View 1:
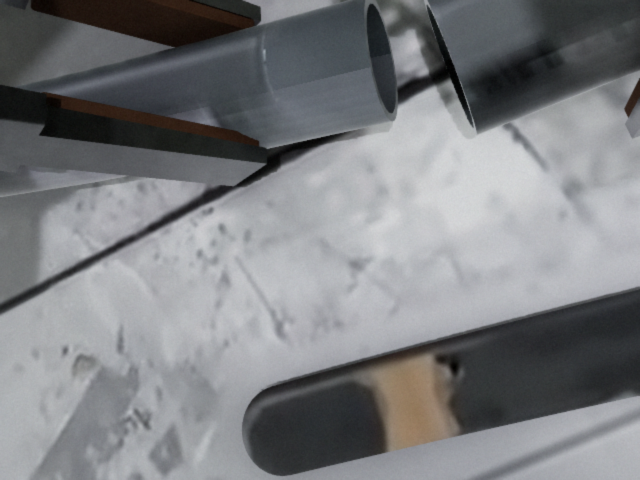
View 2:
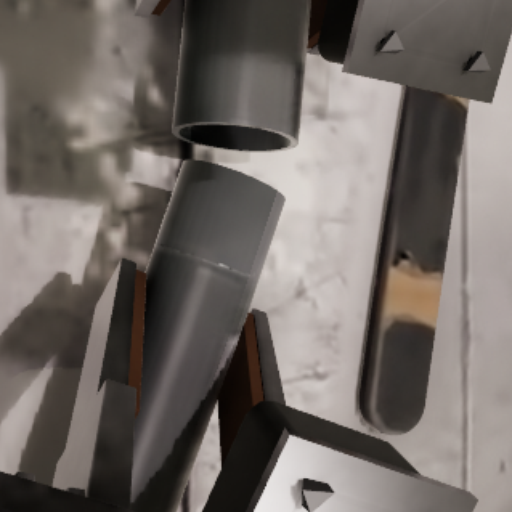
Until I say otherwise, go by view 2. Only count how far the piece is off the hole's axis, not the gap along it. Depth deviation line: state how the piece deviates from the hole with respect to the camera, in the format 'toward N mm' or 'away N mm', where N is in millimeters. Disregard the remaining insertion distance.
toward 11 mm

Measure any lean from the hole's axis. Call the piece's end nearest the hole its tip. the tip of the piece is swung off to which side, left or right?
right

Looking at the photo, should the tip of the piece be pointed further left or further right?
It should be pointed further left.

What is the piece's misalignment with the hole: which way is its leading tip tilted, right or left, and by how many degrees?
Right, 14.3 degrees

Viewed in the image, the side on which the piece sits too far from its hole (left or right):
Right

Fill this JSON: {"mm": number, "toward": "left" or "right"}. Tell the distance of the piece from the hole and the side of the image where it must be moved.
{"mm": 1, "toward": "left"}

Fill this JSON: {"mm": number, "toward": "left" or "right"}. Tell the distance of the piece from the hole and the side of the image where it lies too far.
{"mm": 1, "toward": "right"}

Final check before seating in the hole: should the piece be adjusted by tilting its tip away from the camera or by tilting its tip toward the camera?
It should be adjusted by tilting its tip 2.6° toward the camera.

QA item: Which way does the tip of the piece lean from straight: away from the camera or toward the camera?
The tip leans 2.6° away from the camera.
